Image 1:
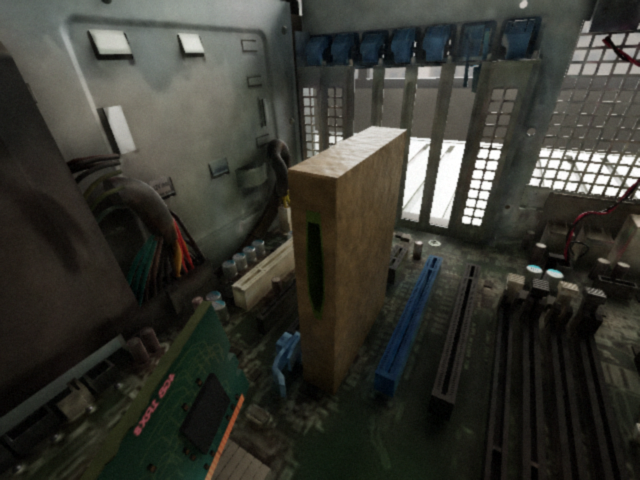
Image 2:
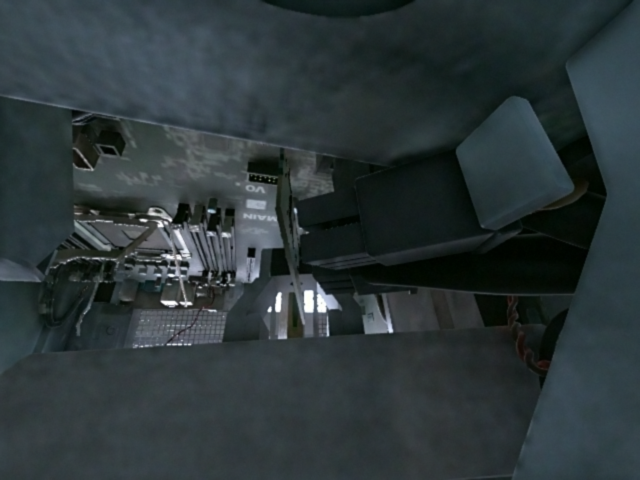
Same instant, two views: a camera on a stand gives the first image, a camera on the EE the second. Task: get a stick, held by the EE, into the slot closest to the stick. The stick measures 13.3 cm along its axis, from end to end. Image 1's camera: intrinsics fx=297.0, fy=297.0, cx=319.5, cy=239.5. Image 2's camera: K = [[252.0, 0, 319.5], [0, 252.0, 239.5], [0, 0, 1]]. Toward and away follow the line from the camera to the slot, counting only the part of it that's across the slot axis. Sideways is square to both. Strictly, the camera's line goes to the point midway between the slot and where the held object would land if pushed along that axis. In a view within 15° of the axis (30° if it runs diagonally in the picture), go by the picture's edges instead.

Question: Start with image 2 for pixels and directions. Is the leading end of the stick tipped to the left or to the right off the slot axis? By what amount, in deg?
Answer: Right, 16.2°
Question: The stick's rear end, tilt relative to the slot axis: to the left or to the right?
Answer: Left
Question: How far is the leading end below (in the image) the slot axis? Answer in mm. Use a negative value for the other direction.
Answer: 2.8
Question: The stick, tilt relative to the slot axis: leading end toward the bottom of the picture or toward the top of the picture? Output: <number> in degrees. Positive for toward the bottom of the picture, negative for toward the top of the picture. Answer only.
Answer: 7.0
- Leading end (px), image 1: [230, 349]
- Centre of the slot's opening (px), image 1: [315, 271]
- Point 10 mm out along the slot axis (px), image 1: [296, 292]
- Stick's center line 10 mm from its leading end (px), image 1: [204, 399]
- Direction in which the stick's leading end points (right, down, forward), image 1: [0.23, -0.62, 0.75]
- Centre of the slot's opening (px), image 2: [295, 307]
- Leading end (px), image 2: [304, 303]
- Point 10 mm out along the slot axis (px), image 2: [297, 305]
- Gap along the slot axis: 33.3 mm
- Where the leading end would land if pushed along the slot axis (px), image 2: [295, 311]
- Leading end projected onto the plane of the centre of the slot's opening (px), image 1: [313, 263]
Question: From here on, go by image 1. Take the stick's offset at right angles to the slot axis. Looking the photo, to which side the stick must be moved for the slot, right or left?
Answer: Right
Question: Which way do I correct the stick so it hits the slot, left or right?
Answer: right
